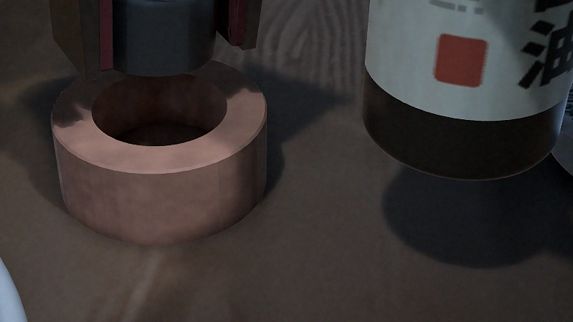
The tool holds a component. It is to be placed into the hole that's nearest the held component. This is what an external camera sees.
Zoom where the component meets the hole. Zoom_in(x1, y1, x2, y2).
zoom_in(50, 0, 340, 290)
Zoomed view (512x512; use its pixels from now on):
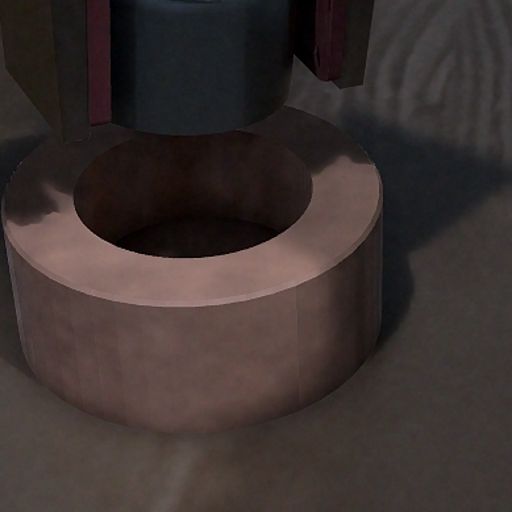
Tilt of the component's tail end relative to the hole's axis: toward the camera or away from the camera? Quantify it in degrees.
1 degree away
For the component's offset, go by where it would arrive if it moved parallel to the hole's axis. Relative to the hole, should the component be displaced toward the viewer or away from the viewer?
Toward the viewer
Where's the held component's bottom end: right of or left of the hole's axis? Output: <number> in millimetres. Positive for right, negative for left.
-1.0
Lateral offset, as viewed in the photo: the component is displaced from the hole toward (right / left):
Left
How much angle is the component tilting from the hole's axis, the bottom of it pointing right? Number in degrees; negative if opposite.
-5
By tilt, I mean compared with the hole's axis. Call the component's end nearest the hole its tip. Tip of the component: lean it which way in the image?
Right
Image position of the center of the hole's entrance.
(193, 188)
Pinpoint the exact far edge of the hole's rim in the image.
(189, 127)
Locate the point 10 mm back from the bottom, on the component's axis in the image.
(180, 12)
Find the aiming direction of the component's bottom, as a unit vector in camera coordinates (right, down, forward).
[-0.10, 0.81, 0.57]
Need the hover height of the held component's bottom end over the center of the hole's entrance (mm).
15.8
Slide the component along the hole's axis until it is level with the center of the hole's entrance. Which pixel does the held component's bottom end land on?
(185, 173)
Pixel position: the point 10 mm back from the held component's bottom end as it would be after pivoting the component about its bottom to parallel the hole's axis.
(174, 12)
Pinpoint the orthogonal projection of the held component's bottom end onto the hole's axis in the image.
(187, 92)
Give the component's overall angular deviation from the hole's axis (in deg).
5
